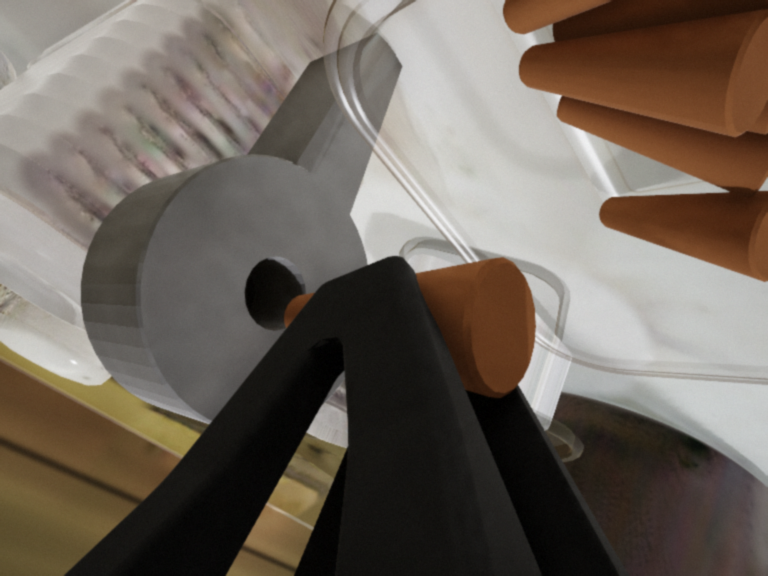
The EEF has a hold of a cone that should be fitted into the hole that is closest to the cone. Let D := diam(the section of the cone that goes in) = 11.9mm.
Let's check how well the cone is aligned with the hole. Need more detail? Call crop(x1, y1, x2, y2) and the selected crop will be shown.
crop(100, 90, 540, 530)
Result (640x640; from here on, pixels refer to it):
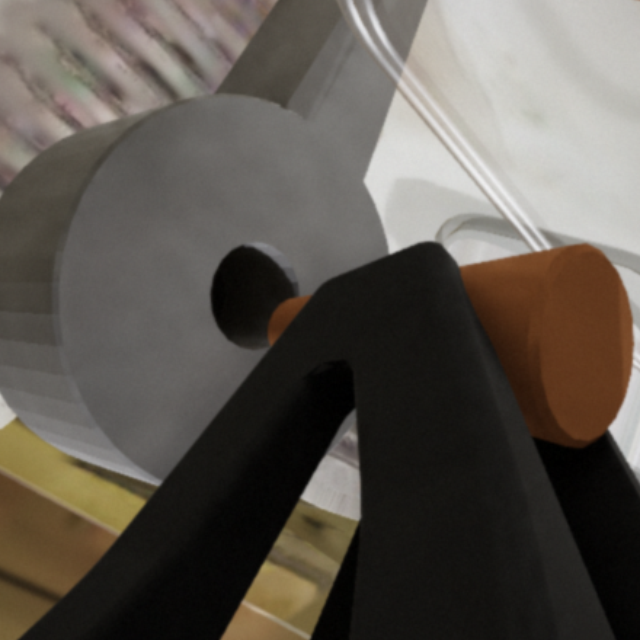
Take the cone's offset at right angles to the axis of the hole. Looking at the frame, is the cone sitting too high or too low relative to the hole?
Too low
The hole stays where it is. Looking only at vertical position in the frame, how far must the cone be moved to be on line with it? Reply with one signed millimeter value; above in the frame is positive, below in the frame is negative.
+4.2 mm
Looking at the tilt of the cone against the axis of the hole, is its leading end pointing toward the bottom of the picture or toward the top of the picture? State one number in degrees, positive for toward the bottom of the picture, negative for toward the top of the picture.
+1
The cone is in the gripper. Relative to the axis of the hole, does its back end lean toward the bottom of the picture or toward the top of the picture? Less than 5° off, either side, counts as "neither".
neither
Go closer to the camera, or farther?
Farther.
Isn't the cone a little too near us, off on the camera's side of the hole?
Yes
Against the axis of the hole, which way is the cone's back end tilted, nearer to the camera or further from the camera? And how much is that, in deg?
1° further
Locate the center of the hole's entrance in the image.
(257, 296)
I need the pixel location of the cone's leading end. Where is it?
(288, 330)
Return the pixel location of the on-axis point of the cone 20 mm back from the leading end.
(414, 336)
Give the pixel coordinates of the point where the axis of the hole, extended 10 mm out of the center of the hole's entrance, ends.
(305, 296)
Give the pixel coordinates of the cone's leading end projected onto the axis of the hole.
(312, 297)
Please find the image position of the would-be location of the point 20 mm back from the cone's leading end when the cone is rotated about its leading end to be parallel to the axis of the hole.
(412, 338)
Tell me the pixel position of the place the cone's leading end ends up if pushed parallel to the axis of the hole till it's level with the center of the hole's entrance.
(233, 327)
